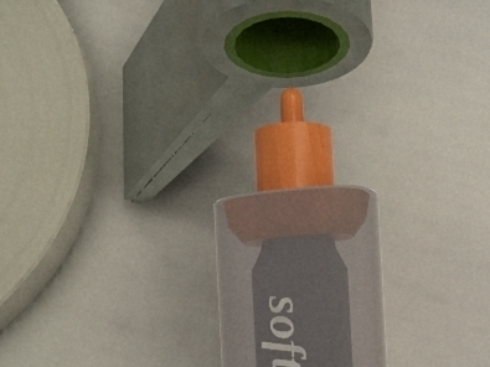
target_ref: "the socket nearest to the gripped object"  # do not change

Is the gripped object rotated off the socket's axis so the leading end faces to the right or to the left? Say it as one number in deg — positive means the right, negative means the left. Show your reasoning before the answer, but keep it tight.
Leading end at (290, 88)
30 mm back along its center line: (301, 284)
If it were straight, that would be at (300, 277)
The difference has a component of 0.6 px to the right
At about 6.76 px/mm, that's 0.6 / 6.76 = 0.1 mm
Its back end leans asin(0.1 / 30) = 0° that way
Answer: 0
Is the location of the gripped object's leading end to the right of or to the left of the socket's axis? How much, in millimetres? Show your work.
Leading end at (290, 88), socket at (287, 46)
Gap along the axis ≈ 6.8 mm
Pushed straight in, it lands at (288, 47)
Its miss has a component of 1.4 px to the right
Scale that way ≈ 6.54 px/mm
Offset = 1.4 / 6.54 = 0.2 mm
Answer: Right, 0.2 mm
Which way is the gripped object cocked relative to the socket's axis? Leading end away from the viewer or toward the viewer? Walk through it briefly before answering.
If it were straight, the gripped object would be seen about 62° from end-on
It's seen about 72° from end-on
Its back end leans 72 - 62 = 10° away from the viewer, so its leading end points toward the viewer
Answer: Toward
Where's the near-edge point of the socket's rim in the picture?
(285, 16)
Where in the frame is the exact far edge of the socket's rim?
(288, 73)
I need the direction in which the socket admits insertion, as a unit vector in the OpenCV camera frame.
[-0.06, -0.98, 0.21]
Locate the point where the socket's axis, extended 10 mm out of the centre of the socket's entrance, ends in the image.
(290, 106)
